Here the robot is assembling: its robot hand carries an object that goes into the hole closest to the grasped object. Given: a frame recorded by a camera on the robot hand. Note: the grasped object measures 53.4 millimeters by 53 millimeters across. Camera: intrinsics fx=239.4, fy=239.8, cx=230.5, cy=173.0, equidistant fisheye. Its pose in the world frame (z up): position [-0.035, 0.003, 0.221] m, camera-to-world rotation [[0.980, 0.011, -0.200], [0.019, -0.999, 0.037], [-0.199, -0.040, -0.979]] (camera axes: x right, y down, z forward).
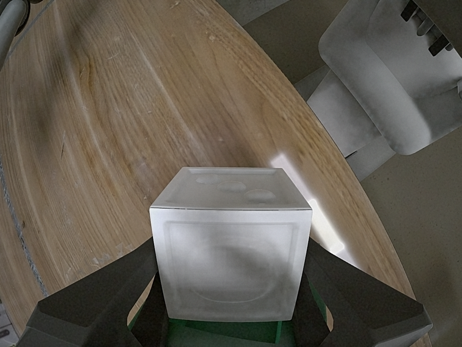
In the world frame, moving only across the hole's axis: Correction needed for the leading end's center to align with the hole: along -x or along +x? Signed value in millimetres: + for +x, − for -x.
0.5
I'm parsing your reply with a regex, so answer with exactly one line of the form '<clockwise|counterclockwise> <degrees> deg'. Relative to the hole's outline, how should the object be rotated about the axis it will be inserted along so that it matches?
clockwise 12.7 deg
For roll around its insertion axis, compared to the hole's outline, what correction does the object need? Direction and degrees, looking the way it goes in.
Clockwise 12.7°
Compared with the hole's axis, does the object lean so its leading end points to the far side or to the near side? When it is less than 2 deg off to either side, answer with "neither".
near side
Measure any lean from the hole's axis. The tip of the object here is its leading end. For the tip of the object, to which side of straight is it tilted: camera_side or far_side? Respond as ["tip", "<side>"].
["tip", "camera_side"]
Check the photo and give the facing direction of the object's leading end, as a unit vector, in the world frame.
[-0.05, -0.95, -0.30]
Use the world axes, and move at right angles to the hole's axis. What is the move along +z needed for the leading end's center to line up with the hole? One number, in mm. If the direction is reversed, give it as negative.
-0.1
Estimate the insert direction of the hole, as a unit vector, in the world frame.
[-0.05, -0.92, -0.38]
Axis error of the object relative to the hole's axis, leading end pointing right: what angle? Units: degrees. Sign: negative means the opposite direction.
-0.8
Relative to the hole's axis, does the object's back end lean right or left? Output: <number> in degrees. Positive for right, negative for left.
0.8
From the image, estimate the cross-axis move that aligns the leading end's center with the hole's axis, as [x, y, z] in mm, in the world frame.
[0.5, 0.0, -0.1]
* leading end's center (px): (230, 283)
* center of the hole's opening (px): (231, 291)
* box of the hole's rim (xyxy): [162, 252, 287, 344]
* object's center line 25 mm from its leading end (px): (231, 242)
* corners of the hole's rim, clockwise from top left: (200, 252), (287, 264), (279, 344), (162, 319)
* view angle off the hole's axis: 41.2 deg
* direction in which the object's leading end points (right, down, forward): [-0.01, 0.96, 0.27]
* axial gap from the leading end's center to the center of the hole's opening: 6.9 mm
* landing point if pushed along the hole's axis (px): (230, 291)
